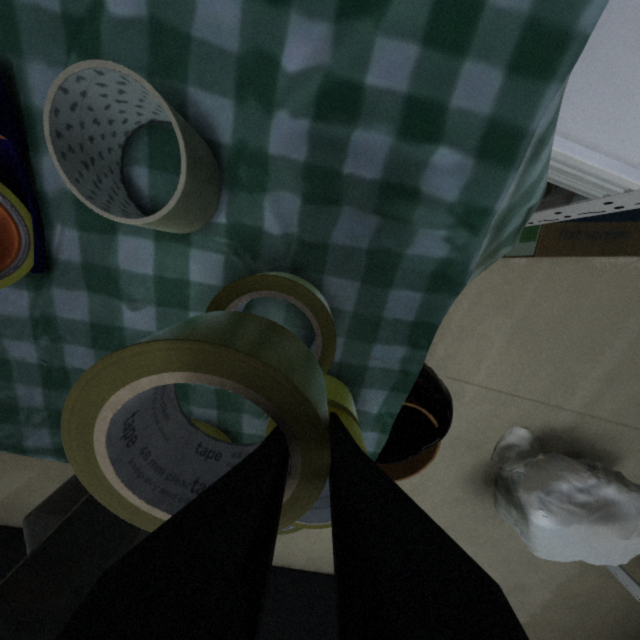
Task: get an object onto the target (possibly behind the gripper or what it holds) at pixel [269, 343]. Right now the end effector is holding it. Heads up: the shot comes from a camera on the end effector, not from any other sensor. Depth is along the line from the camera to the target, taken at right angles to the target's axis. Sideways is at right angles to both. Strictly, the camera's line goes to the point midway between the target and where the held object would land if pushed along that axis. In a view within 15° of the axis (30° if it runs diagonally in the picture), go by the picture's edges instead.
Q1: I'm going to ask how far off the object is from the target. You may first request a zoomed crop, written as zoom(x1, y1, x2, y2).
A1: zoom(50, 160, 370, 480)
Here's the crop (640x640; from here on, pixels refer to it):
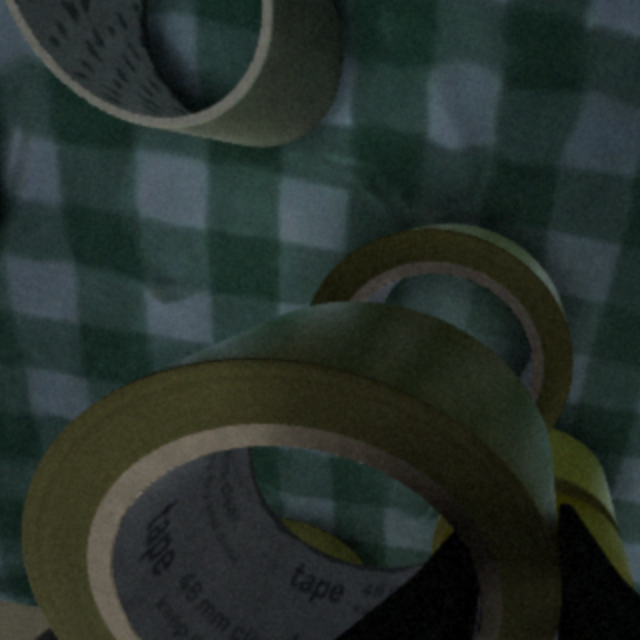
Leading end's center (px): (378, 470)
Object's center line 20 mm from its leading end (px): (350, 518)
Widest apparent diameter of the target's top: 276 px
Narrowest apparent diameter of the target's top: 247 px
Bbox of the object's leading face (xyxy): [197, 301, 551, 602]
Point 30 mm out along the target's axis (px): (418, 401)
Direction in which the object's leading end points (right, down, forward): [-0.01, -0.28, 0.96]
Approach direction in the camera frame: [-0.01, -0.28, 0.96]
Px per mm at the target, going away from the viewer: 2.2
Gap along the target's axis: 45 mm

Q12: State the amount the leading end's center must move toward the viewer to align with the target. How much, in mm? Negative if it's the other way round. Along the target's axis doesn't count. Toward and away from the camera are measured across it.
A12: 19
